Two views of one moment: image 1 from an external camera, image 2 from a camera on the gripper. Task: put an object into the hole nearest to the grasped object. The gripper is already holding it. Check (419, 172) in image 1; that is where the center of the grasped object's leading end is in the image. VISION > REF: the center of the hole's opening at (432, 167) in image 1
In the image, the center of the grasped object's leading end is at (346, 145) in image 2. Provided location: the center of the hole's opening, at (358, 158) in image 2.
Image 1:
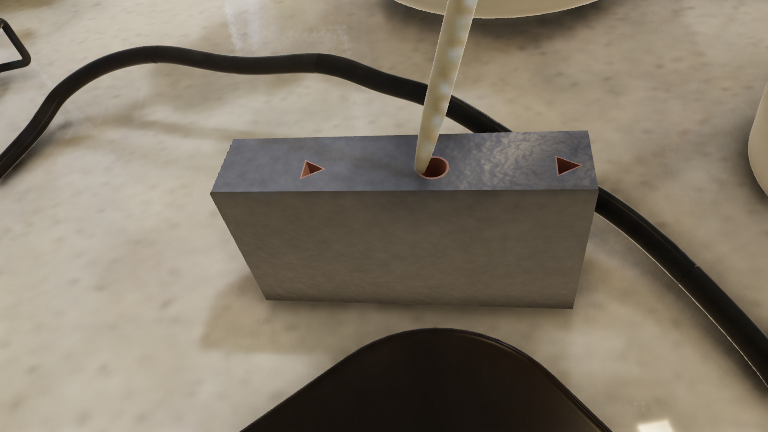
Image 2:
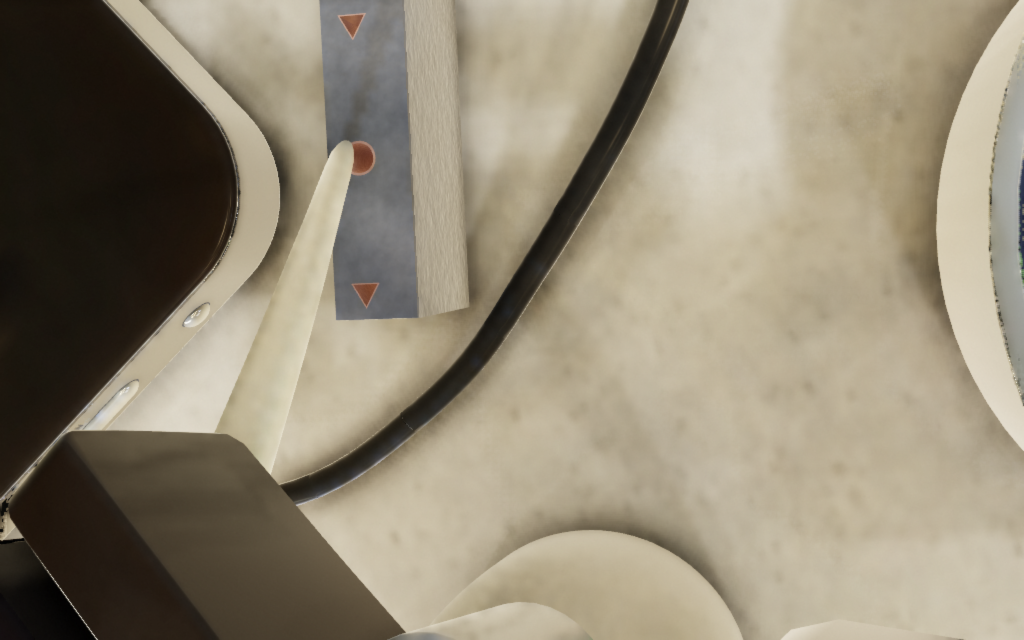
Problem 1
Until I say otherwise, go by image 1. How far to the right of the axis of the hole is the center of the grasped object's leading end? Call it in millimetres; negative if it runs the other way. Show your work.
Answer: Leading end at (419, 172), hole at (432, 167)
Gap along the axis ≈ 0.9 mm
Pushed straight in, it lands at (419, 175)
Its miss has a component of 13.9 px to the left
Scale that way ≈ 4.22 px/mm
Offset = 13.9 / 4.22 = 3.3 mm
Answer: -3.3

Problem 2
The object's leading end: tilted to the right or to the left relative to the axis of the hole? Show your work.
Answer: Leading end at (419, 172)
30 mm back along its center line: (449, 49)
If it were straight, that would be at (405, 63)
The difference has a component of 46.0 px to the right
At about 5.03 px/mm, that's 46.0 / 5.03 = 9.1 mm
Its back end leans asin(9.1 / 30) = 18° that way, so its leading end points to the left
Answer: left

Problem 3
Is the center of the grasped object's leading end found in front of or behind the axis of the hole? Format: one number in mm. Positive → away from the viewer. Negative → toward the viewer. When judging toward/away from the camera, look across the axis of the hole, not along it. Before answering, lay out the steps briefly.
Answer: Image 1: leading end at (419, 172), hole at (432, 167)
Image 2: leading end at (346, 145), hole at (358, 158)
Let g be the gap along the axis, d the offset away from image 1's camera, and s the offset to the right in image 1
s ≈ -3.3 mm
In image 1 it looks -0.8 mm out along the axis: 0.72 g + 0.69 d + 0.01 s = -0.8
In image 2 it looks 3.3 mm out along the axis: 0.33 g - 0.87 d - 0.37 s = 3.3
Solving: g = 0.9 mm, d = -2.0 mm
Answer: -2.0

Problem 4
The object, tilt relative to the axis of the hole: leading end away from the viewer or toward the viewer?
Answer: toward
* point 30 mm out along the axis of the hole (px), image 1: (422, 59)
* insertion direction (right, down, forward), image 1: [0.13, 0.65, 0.75]
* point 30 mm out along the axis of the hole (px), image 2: (311, 147)
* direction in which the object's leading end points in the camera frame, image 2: [-0.07, -0.32, 0.94]
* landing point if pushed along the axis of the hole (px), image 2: (347, 145)
